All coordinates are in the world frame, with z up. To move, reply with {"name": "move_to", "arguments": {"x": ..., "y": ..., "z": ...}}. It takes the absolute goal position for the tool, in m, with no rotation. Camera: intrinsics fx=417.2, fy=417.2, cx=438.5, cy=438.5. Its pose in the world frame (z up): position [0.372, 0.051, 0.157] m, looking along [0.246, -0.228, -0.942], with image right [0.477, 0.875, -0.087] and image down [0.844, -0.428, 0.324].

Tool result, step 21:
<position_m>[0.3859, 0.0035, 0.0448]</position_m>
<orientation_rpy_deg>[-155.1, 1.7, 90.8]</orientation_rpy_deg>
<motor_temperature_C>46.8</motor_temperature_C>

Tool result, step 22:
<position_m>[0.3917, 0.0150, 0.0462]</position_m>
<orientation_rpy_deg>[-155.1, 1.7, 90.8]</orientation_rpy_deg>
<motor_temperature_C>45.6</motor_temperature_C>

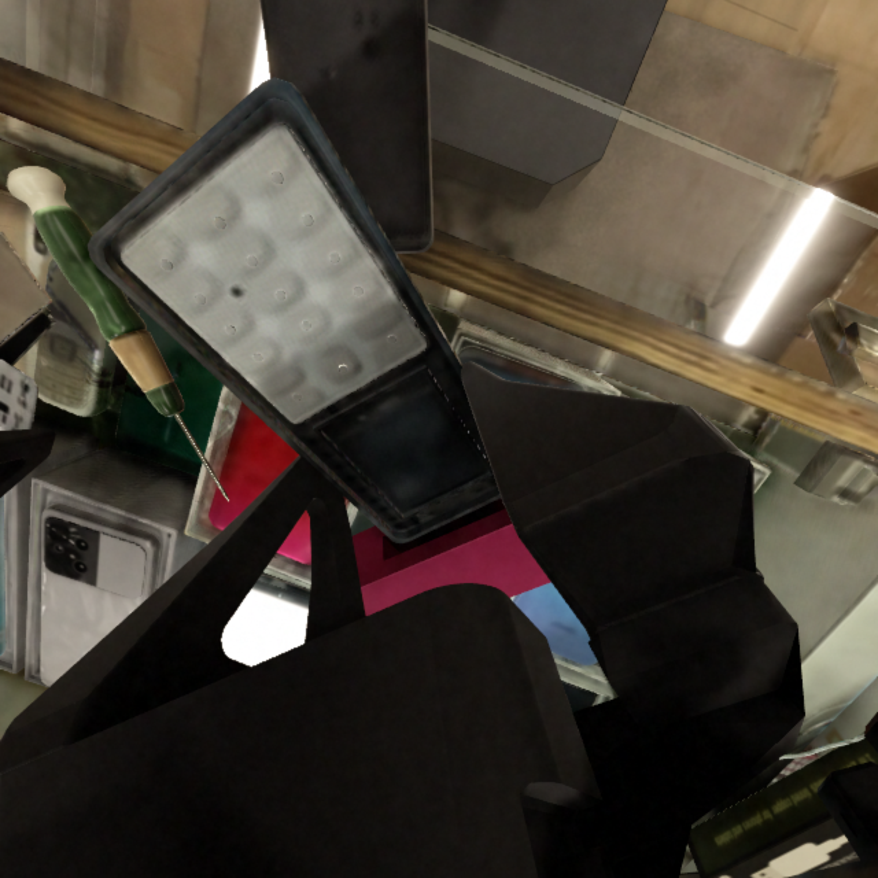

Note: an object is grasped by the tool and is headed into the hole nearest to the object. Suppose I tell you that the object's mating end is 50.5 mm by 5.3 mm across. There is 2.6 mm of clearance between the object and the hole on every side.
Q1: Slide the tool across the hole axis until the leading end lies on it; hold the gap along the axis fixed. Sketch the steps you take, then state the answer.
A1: Now at [0.3917, 0.0150, 0.0462]
Move by [0.0002, -0.0035, 0.0006]
x: 0.3917 + 0.0002 = 0.3919
y: 0.0150 - 0.0035 = 0.0115
z: 0.0462 + 0.0006 = 0.0468
=> {"name": "move_to", "arguments": {"x": 0.3919, "y": 0.0115, "z": 0.0468}}
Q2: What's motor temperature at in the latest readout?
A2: 45.6 C
